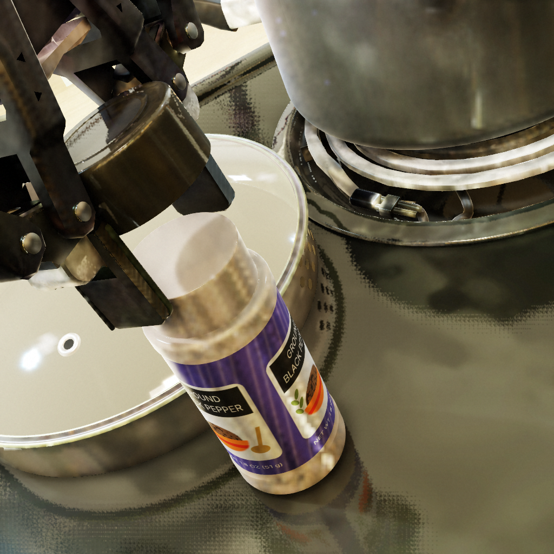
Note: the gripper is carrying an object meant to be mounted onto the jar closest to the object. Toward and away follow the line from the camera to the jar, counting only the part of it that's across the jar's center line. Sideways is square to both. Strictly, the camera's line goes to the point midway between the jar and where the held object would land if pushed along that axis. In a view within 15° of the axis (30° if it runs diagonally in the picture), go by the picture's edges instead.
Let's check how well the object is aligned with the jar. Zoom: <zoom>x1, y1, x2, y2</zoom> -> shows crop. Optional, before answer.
<zoom>10, 40, 280, 310</zoom>
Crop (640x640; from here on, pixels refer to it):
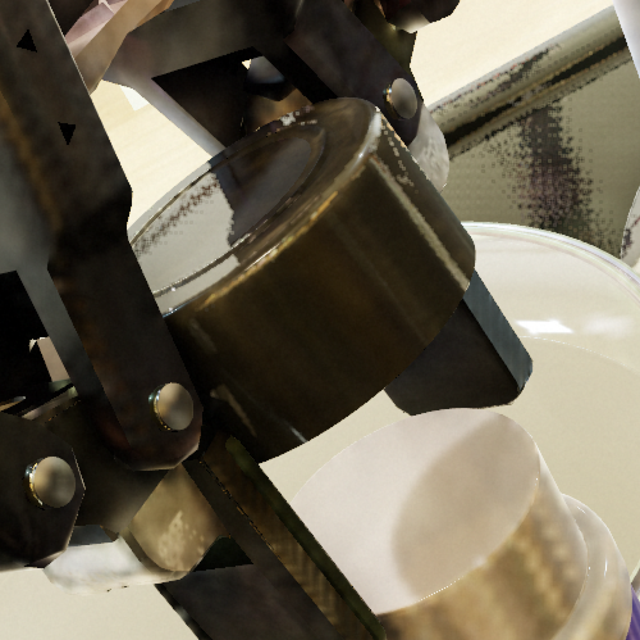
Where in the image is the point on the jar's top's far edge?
[361, 434]
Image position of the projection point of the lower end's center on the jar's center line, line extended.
[317, 359]
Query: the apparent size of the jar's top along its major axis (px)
295 px
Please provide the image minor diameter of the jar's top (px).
173 px
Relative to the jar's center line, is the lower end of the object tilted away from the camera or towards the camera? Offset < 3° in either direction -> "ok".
Towards
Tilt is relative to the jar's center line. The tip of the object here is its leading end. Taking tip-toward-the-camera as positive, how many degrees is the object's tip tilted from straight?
9 degrees
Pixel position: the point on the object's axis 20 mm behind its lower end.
[222, 216]
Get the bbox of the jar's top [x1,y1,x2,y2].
[269, 407, 539, 615]
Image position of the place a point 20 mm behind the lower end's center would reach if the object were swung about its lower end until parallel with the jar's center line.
[248, 211]
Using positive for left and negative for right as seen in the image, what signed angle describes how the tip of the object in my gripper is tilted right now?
-8°
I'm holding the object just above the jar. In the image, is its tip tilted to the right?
Yes
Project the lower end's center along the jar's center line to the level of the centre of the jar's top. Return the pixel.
[408, 492]
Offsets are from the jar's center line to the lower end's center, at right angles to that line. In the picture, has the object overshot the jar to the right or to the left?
It has overshot to the right.
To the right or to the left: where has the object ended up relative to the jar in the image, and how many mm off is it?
To the right, 1.6 mm
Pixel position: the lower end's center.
[324, 345]
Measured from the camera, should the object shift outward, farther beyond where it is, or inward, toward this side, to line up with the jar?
Inward
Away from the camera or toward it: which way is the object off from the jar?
away
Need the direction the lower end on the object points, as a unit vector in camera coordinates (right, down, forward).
[0.50, 0.68, 0.54]
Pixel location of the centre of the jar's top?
[401, 506]
